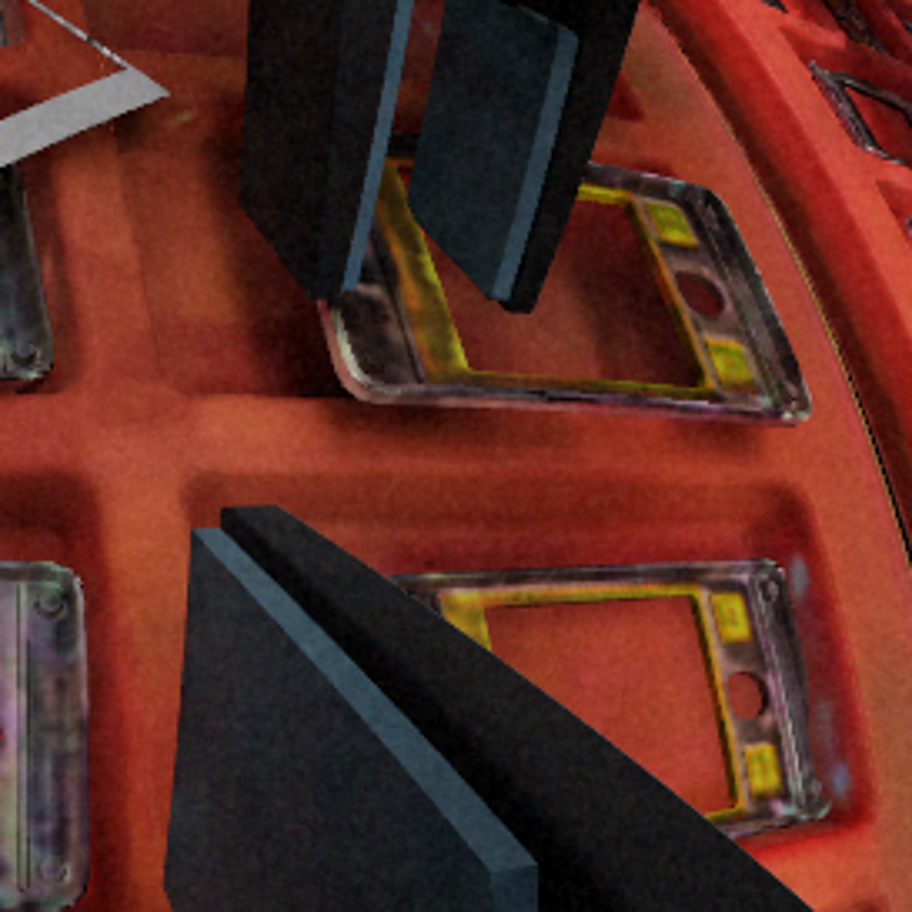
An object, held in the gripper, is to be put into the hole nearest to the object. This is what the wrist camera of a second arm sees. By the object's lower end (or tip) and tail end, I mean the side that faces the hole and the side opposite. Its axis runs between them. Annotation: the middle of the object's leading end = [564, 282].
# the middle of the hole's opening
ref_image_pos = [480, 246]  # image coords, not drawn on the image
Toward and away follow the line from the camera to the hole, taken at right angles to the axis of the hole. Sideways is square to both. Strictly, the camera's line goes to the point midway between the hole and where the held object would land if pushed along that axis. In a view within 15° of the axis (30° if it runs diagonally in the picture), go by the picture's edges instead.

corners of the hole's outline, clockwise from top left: [105, 90], [664, 157], [781, 424], [172, 402]
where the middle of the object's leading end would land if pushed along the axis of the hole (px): [522, 332]
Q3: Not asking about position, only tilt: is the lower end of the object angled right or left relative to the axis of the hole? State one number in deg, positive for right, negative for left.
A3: 0
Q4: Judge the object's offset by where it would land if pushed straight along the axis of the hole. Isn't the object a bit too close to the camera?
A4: Yes
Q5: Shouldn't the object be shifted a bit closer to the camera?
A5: No
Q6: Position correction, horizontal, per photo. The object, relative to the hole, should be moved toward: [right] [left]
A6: Left
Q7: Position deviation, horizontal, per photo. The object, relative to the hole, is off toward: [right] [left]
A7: Right
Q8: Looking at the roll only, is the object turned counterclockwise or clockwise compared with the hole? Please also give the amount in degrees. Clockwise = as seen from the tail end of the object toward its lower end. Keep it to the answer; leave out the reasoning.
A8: 0 degrees
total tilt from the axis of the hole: 0 degrees
